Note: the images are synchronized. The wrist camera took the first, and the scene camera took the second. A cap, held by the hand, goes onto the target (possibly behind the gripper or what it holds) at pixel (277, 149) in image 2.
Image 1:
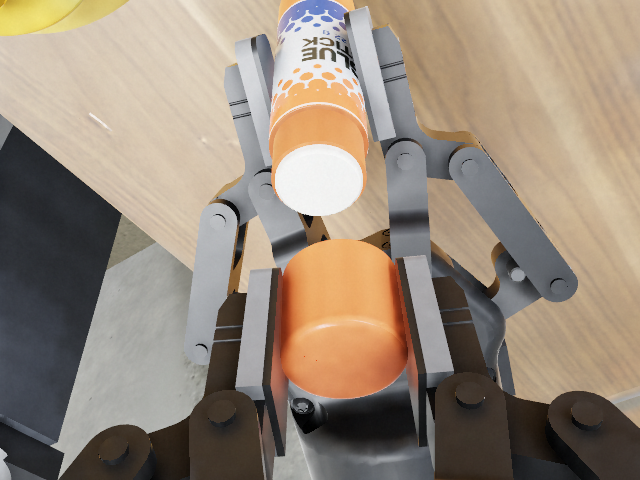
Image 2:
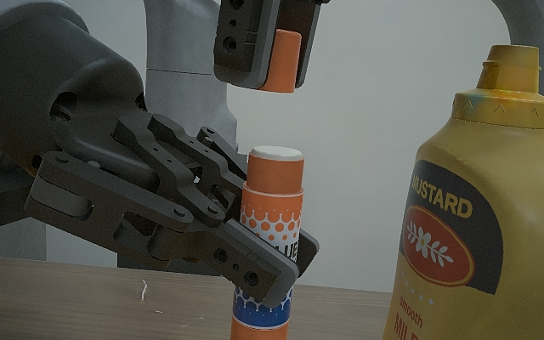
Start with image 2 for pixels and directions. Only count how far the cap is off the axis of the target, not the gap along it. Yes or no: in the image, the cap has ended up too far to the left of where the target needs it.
Yes
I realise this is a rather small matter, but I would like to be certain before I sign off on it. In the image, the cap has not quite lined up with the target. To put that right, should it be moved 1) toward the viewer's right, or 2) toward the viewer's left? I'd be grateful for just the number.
1
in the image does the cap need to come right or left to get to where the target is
right
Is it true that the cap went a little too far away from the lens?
Yes
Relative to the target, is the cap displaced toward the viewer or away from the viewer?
Away from the viewer
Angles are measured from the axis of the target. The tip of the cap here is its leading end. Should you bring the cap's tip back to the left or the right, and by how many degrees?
The right, 2°
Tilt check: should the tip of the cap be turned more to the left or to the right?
right
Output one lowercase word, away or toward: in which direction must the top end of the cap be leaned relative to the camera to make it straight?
away
